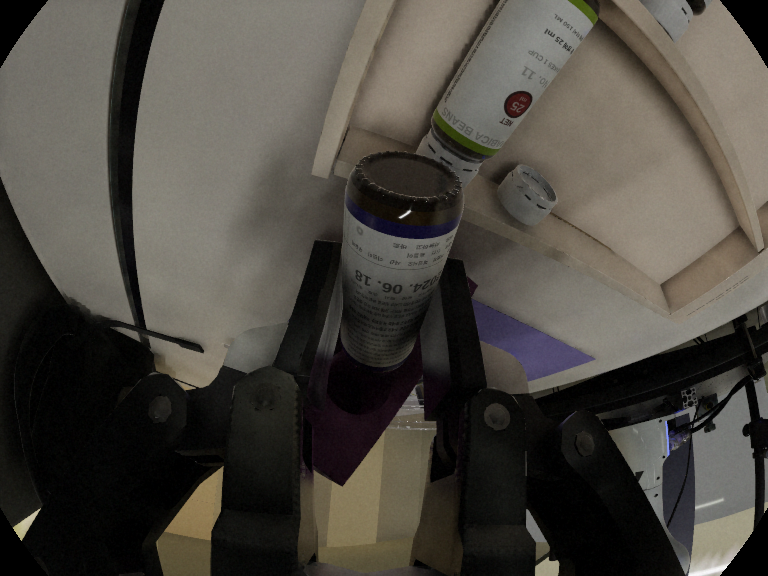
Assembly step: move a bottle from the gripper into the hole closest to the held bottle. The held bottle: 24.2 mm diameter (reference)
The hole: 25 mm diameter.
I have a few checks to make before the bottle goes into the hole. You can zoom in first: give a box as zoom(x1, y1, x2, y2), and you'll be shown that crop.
zoom(220, 70, 610, 460)
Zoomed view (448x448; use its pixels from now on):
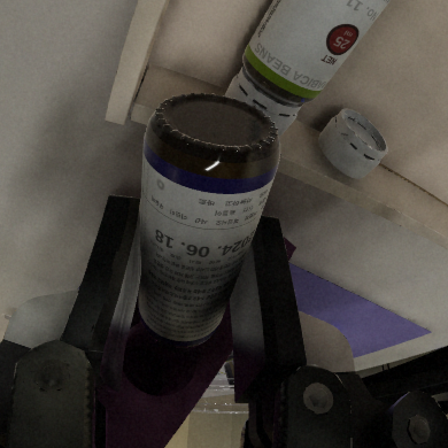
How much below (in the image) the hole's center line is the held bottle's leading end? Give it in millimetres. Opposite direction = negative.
-9
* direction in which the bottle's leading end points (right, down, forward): [-0.12, 0.66, 0.75]
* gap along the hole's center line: 5 mm
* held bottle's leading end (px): (177, 326)
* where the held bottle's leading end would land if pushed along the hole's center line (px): (172, 330)
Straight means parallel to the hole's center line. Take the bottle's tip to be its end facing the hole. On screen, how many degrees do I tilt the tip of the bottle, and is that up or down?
11°, up
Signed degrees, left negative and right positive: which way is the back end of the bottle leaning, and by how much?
-13°
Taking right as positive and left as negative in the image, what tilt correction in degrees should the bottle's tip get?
-13°
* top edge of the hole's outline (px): (160, 319)
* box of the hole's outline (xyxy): [120, 318, 196, 395]
